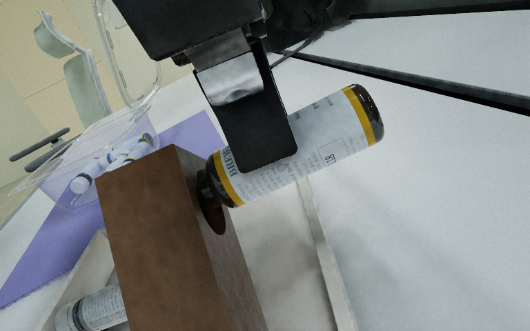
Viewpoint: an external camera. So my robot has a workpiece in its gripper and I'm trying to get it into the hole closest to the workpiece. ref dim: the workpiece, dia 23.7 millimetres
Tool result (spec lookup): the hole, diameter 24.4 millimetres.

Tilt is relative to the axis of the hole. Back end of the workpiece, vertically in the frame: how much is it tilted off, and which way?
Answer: 3°, up

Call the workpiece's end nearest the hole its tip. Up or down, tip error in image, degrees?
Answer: Down 3°

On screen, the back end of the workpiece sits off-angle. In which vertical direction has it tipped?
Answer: Up

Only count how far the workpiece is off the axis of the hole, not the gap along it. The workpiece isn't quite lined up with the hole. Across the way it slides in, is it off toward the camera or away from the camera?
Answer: toward

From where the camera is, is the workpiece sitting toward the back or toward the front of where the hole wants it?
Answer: front

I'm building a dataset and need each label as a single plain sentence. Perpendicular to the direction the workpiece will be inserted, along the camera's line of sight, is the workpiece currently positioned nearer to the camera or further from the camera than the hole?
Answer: It is positioned nearer to the camera.

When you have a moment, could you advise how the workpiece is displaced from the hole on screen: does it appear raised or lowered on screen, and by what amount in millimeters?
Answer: Raised, 7.1 mm

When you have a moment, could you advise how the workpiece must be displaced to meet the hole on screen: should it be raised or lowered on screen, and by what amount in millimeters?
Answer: Lowered, 7.1 mm
